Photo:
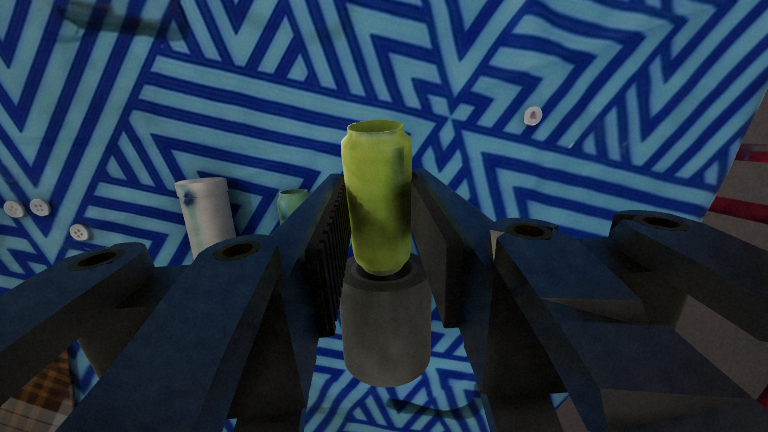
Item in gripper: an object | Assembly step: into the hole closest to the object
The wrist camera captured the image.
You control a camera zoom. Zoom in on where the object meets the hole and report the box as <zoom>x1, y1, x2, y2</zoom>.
<zoom>240, 100, 490, 350</zoom>
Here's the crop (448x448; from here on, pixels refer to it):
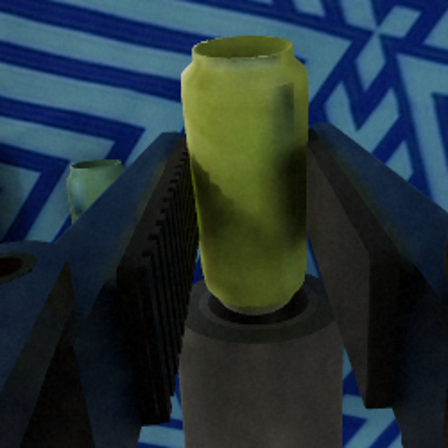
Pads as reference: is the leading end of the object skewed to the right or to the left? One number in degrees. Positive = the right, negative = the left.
0
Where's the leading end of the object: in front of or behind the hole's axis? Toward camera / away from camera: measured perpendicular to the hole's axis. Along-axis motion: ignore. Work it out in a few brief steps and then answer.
Leading end at (255, 288), hole at (258, 299)
Gap along the axis ≈ 4.3 mm
Pushed straight in, it lands at (256, 304)
Its miss has a component of 4.6 px toward the viewer
Scale that way ≈ 1.86 px/mm
Offset = 4.6 / 1.86 = 2.5 mm
Answer: In front
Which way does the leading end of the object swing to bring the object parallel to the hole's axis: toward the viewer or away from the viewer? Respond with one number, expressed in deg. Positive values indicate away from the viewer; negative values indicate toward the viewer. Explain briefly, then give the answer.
If it were straight, the object would be seen about 65° from end-on
It's seen about 50° from end-on
Its tail end leans 65 - 50 = 15° toward the viewer, so its leading end points away from the viewer
Answer: -15
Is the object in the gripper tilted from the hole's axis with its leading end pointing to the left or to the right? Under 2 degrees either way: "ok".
ok
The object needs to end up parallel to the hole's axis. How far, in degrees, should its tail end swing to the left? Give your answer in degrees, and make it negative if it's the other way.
-1
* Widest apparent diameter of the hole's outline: 101 px
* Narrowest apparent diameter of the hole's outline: 45 px
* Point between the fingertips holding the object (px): (249, 177)
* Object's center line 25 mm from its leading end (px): (250, 196)
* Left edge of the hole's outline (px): (208, 301)
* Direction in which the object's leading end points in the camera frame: [0.04, 0.86, 0.51]
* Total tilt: 15 degrees
